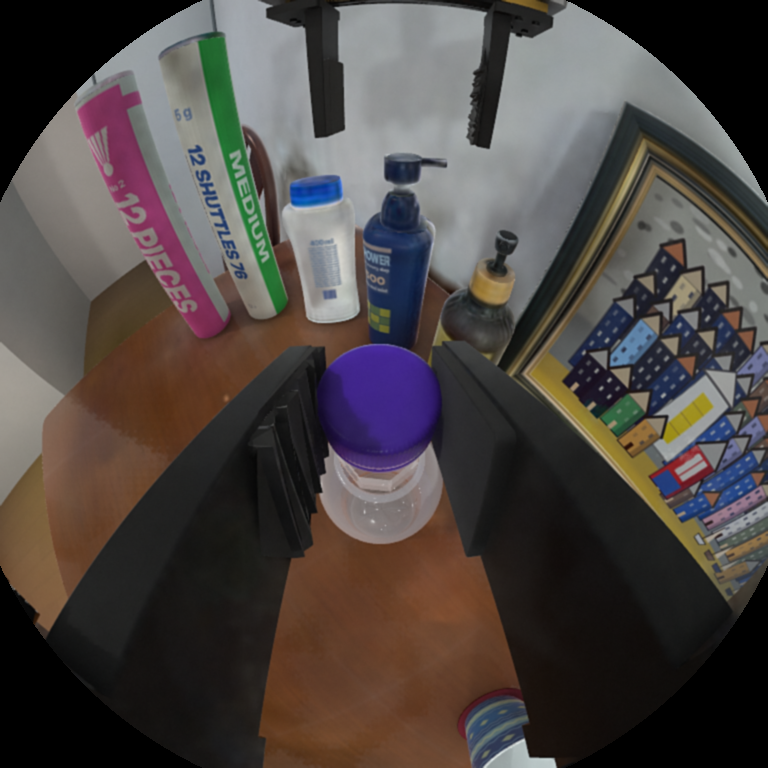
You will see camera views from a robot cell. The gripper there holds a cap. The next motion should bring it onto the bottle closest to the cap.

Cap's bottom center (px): (379, 421)
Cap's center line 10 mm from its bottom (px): (379, 404)
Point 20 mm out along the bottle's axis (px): (377, 416)
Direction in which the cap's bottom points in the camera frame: [-0.01, 0.53, 0.85]
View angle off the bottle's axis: 18°
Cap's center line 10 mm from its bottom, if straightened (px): (379, 406)
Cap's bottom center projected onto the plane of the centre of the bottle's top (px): (379, 427)
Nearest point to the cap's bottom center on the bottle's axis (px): (378, 438)
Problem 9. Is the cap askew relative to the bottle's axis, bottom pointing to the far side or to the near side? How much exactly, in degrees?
3° to the near side
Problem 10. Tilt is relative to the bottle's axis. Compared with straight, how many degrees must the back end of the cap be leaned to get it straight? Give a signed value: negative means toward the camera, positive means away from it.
-3°
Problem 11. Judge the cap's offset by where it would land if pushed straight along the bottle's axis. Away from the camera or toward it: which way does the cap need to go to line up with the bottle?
toward
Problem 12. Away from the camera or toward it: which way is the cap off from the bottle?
away
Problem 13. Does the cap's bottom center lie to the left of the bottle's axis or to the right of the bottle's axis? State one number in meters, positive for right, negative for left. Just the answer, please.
0.0004
